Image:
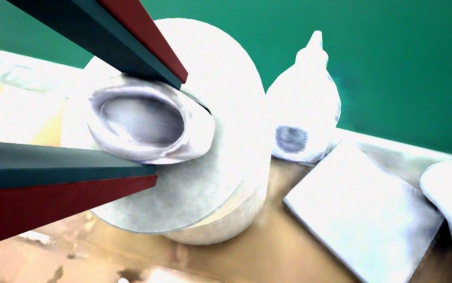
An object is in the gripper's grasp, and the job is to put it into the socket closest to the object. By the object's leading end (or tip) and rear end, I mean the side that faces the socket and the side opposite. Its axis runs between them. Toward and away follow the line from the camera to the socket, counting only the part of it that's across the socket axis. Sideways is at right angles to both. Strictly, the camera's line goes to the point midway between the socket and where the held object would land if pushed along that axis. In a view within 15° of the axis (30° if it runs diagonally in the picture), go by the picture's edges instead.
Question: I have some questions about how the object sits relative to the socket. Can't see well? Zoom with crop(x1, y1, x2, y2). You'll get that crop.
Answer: crop(30, 30, 250, 250)
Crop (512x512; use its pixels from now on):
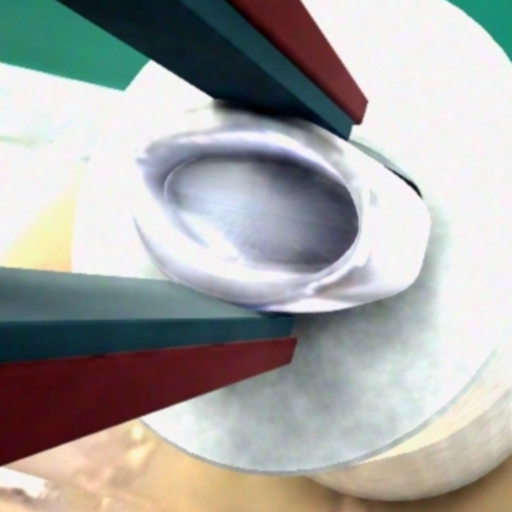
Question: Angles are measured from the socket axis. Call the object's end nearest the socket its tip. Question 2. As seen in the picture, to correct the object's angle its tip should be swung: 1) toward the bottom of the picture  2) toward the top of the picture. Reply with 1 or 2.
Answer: 1
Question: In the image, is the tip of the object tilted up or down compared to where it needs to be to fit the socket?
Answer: up
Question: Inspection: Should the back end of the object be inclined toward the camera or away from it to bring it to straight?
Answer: The back end should be inclined 4.8° toward the camera.
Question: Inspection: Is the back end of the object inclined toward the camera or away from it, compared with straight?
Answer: The back end is inclined 4.8° away from the camera.
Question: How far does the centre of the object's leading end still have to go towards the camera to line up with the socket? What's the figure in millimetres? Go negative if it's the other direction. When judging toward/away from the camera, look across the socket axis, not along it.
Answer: -6
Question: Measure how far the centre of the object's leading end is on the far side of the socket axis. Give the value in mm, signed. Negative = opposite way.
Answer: -6
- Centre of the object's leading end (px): (297, 222)
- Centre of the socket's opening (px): (287, 203)
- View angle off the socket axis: 33.1 degrees
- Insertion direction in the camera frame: [0.24, 0.21, 0.95]
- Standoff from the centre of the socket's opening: 5 mm
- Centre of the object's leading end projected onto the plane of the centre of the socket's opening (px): (310, 229)
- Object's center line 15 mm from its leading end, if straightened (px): (246, 194)
